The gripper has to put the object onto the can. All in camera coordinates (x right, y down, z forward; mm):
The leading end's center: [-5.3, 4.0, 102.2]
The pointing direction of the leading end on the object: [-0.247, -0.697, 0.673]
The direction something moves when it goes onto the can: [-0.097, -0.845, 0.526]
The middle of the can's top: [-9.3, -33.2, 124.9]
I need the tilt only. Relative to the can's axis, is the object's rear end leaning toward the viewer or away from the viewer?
Toward
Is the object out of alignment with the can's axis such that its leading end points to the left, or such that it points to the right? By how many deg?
9 degrees left
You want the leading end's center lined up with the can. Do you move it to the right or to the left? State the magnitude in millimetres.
0.3 mm right
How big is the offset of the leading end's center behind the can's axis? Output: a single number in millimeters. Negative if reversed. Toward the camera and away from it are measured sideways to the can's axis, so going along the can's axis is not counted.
0.4
